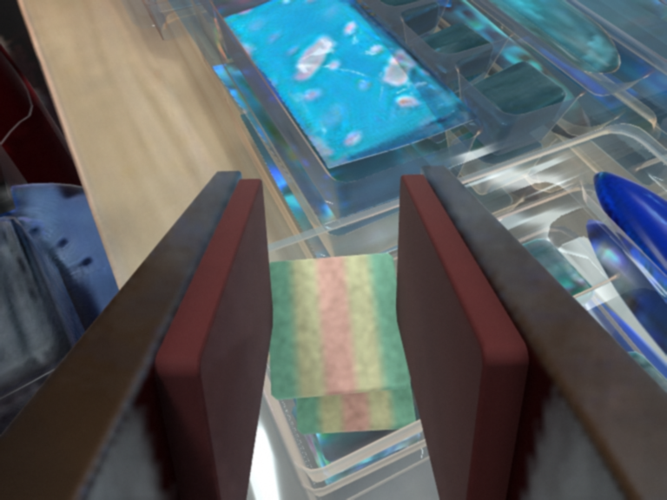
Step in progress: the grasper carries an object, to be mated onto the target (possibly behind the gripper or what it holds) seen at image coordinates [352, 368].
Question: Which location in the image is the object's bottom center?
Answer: [335, 325]
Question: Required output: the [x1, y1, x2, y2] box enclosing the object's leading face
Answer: [267, 257, 409, 401]
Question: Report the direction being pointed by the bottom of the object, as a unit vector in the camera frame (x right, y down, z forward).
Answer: [0.00, 0.37, 0.93]
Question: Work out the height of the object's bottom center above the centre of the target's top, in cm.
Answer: 1.6 cm
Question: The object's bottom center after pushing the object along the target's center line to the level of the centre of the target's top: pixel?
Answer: [335, 367]
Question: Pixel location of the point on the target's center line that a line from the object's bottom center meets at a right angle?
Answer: [354, 326]
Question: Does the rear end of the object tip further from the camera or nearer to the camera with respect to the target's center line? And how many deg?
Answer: nearer, 14.2 deg
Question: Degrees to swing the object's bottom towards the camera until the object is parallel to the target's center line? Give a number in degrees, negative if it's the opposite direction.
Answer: 14.2
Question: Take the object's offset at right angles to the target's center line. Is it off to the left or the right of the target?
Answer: left
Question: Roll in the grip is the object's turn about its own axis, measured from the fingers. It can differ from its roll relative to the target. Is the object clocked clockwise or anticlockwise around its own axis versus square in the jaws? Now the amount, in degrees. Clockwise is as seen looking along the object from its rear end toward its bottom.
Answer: anticlockwise, 3.2 deg
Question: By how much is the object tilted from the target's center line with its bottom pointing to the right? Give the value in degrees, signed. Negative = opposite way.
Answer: -1.2
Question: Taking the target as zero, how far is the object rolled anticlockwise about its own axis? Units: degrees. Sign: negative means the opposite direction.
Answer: 1.8
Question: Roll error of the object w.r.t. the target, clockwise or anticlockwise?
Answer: anticlockwise
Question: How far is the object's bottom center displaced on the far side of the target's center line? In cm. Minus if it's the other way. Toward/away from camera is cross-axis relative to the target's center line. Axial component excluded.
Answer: 0.0
